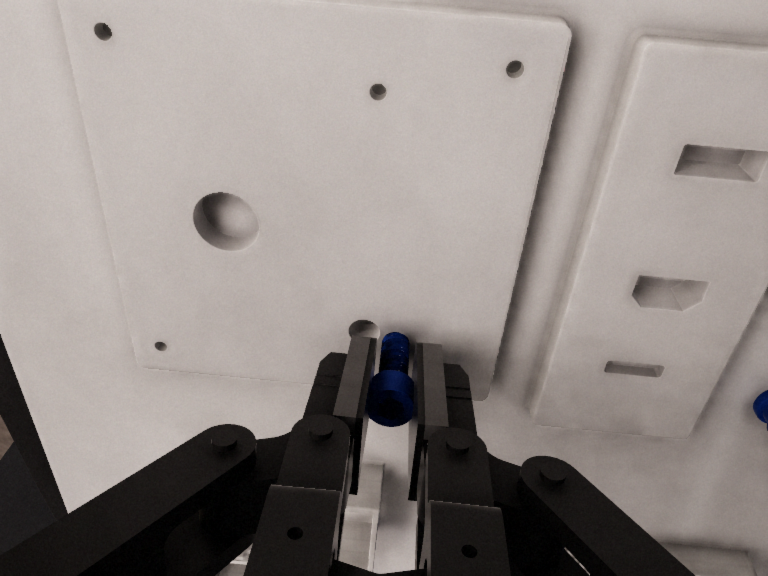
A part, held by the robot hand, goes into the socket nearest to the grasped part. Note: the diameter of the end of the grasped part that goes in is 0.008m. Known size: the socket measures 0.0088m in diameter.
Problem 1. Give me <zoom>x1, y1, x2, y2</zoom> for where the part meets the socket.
<zoom>320, 280, 490, 450</zoom>
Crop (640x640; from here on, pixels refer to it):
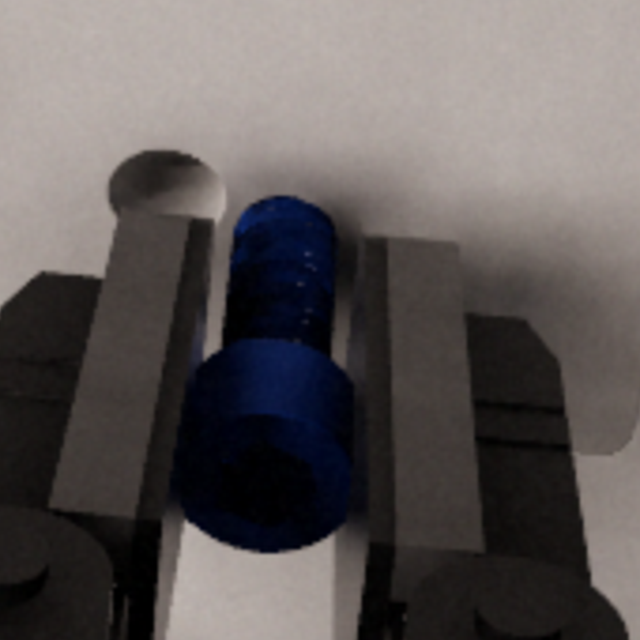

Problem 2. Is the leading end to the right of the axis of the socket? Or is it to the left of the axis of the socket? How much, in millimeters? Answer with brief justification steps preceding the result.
Leading end at (285, 234), socket at (166, 196)
Gap along the axis ≈ 1.5 mm
Pushed straight in, it lands at (286, 221)
Its miss has a component of 122.2 px to the right
Scale that way ≈ 12.96 px/mm
Offset = 122.2 / 12.96 = 9.4 mm
So: 9.4 mm right

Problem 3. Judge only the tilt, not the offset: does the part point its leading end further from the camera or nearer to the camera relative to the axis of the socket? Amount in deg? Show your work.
Leading end at (285, 234)
20 mm back along its center line: (271, 405)
If it were straight, that would be at (270, 419)
The difference has a component of 13.7 px nearer to the camera
At about 10.43 px/mm, that's 13.7 / 10.43 = 1.3 mm
Its tail end leans asin(1.3 / 20) = 4° that way, so its leading end points further from the camera
So: 4° further

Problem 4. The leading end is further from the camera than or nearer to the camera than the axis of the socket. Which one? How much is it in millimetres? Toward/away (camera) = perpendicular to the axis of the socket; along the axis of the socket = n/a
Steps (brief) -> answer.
Leading end at (285, 234), socket at (166, 196)
Gap along the axis ≈ 1.5 mm
Pushed straight in, it lands at (286, 221)
Its miss has a component of 11.3 px further from the camera
Scale that way ≈ 10.02 px/mm
Offset = 11.3 / 10.02 = 1.1 mm
So: 1.1 mm further
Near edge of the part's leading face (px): (291, 191)
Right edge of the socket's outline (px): (224, 203)
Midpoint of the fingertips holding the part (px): (271, 389)
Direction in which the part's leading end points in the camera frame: [0.07, -0.52, 0.85]
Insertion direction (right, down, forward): [0.07, -0.57, 0.82]
